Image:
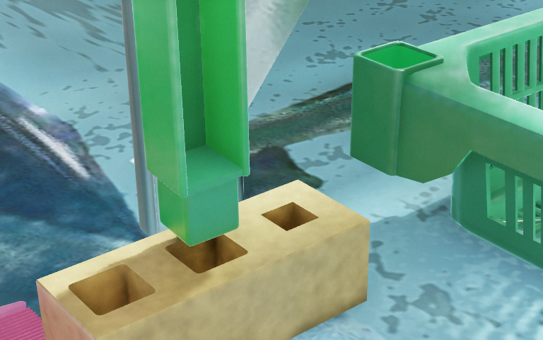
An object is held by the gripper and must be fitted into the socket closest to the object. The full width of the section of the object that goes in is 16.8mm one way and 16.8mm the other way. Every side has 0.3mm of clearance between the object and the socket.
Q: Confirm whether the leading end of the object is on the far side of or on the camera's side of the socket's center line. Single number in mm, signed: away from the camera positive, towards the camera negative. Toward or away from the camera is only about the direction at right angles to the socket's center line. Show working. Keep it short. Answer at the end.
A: Bottom at (199, 226), socket at (206, 250)
Gap along the axis ≈ 5.4 mm
Pushed straight in, it lands at (200, 243)
Its miss has a component of 7.4 px away from the camera
Scale that way ≈ 1.89 px/mm
Offset = 7.4 / 1.89 = 3.9 mm
Final answer: +3.9

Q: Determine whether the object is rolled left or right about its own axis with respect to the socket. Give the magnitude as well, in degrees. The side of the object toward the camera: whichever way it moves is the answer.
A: left, 3°

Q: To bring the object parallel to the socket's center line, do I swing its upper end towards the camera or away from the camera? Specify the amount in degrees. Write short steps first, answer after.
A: Bottom at (199, 226)
50 mm back along its center line: (190, 57)
If it were straight, that would be at (190, 56)
The difference has a component of 1.7 px towards the camera
At about 1.37 px/mm, that's 1.7 / 1.37 = 1.2 mm
Its upper end leans asin(1.2 / 50) = 1° that way, so its bottom points away from the camera
Final answer: away, 1°

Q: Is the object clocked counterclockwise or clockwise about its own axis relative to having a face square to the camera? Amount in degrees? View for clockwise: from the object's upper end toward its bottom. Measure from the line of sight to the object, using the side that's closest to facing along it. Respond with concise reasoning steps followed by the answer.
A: Across its bottom, its midline runs from (173, 236) to (225, 217)
Square to the camera, that would run from (169, 228) to (229, 224)
So it's rolled about 30° counterclockwise
Final answer: counterclockwise, 30°

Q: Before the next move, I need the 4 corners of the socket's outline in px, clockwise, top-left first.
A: (162, 247), (214, 227), (250, 252), (197, 274)

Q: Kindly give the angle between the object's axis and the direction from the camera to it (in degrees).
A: 58°

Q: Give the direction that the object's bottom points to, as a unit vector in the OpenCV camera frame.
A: [0.01, 0.88, 0.48]

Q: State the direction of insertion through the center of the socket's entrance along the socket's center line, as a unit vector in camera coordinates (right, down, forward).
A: [0.01, 0.89, 0.46]

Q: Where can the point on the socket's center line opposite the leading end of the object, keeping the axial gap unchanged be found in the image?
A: (205, 233)

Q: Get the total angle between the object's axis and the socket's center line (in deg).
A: 1°
